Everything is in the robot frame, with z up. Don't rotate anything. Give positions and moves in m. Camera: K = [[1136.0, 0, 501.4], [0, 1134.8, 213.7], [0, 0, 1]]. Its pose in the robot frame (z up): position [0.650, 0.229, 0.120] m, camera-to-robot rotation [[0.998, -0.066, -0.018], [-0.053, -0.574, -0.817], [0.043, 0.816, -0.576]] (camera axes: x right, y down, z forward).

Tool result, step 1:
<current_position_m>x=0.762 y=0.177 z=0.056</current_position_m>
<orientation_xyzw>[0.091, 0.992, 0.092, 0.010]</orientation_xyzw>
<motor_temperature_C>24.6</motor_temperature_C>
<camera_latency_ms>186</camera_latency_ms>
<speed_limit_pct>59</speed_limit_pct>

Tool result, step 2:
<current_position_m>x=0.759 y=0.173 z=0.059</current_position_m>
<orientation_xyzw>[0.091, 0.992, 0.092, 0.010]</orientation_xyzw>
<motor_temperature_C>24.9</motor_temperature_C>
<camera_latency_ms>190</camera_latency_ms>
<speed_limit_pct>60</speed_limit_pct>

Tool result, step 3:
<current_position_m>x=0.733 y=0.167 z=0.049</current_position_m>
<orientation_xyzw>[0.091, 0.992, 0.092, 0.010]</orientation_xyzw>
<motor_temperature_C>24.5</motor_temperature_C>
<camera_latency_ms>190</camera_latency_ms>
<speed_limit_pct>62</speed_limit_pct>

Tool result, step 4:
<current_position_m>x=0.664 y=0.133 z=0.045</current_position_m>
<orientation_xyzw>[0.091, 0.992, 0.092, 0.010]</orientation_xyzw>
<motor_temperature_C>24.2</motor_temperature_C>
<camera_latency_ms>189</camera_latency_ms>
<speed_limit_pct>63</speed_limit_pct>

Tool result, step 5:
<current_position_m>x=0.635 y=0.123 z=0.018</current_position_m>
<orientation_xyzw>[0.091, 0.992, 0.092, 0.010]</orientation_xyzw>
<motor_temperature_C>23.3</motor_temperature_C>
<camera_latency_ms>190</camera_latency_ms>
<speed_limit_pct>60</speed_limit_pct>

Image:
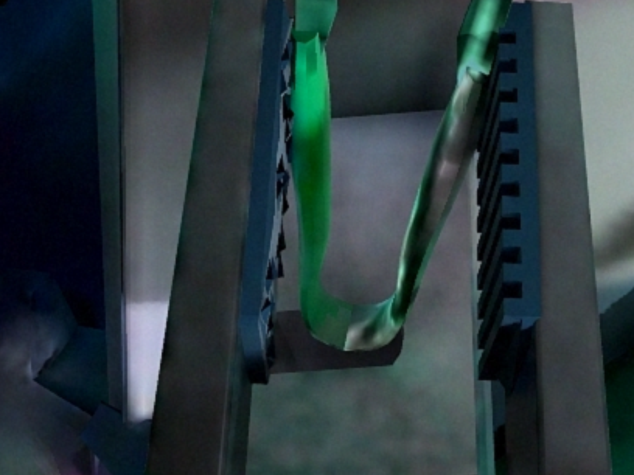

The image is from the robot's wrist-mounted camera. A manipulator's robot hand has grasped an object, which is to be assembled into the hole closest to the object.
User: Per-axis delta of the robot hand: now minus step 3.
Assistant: x=-0.098 y=-0.044 z=-0.031
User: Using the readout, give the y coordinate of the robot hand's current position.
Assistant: 0.123
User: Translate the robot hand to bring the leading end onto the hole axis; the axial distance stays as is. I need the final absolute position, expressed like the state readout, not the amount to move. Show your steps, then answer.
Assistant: Now at x=0.635 y=0.123 z=0.018
Move by x=-0.004 y=0.000 z=0.000
x: 0.635 - 0.004 = 0.631
y: 0.123 + 0.000 = 0.123
z: 0.018 + 0.000 = 0.018
=> x=0.631 y=0.123 z=0.018
